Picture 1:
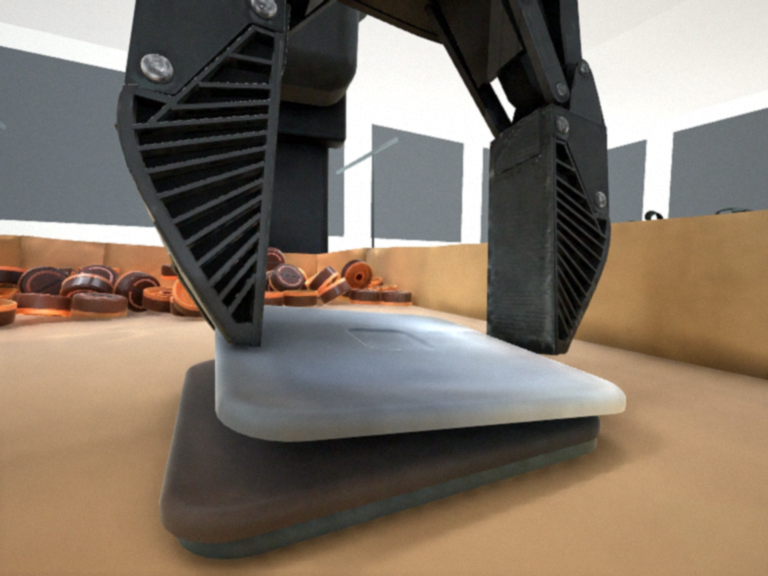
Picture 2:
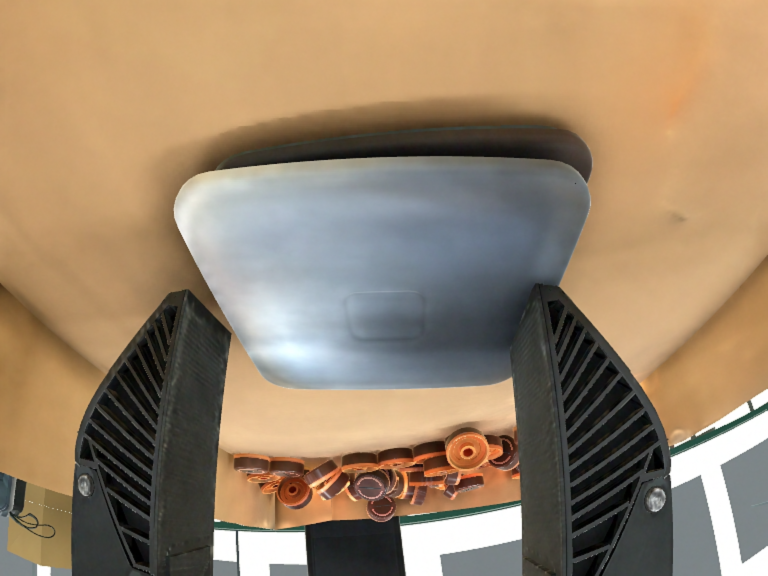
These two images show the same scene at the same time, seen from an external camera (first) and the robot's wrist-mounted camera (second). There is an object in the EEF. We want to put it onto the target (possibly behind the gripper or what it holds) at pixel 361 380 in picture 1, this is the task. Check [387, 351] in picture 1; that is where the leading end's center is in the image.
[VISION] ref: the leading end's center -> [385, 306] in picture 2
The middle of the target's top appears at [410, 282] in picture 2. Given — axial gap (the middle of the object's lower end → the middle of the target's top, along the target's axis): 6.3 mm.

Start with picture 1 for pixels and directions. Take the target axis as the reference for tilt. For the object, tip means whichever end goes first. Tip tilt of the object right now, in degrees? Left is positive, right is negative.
+7°
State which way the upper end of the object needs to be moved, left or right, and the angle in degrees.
Left, 7 degrees
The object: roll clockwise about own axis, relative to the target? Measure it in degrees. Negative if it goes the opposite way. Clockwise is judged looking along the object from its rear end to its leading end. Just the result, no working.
0
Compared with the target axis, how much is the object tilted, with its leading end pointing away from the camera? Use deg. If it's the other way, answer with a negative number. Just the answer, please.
2
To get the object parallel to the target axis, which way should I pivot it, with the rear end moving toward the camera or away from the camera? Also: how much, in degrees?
Away, 2 degrees
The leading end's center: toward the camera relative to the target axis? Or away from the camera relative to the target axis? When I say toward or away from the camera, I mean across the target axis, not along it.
Away
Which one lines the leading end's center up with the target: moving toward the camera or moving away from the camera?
Toward
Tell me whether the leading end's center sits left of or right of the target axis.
Right
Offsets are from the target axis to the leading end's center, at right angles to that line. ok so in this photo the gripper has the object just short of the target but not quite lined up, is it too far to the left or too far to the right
too far to the right
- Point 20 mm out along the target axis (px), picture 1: [361, 293]
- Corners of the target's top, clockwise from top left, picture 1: [189, 357], [420, 338], [625, 415], [147, 528]
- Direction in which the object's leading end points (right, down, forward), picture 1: [-0.13, 0.99, 0.09]
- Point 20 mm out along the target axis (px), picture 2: [423, 360]
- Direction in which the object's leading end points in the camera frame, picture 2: [0.00, -0.77, 0.64]
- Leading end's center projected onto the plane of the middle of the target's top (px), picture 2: [382, 283]
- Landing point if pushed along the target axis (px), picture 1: [387, 377]
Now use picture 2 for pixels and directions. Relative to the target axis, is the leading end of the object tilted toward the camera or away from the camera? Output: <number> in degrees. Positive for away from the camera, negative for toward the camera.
5
